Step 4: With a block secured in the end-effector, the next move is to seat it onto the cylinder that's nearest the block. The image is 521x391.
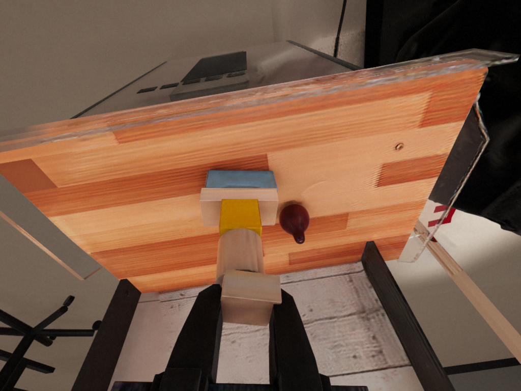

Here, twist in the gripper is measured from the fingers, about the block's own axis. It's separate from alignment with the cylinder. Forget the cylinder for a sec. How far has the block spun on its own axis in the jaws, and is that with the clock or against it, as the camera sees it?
9 degrees with the clock
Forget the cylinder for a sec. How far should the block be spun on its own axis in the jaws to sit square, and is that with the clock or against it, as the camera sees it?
9 degrees against the clock
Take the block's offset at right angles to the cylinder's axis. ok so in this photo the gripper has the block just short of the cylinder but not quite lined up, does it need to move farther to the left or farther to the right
farther to the left
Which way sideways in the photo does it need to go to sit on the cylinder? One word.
left
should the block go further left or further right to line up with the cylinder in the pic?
further left
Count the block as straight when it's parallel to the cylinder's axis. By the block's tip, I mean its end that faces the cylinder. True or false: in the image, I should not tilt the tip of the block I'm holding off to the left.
False
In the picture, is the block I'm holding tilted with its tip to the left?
No
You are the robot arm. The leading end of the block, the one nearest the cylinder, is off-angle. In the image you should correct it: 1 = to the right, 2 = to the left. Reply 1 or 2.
2
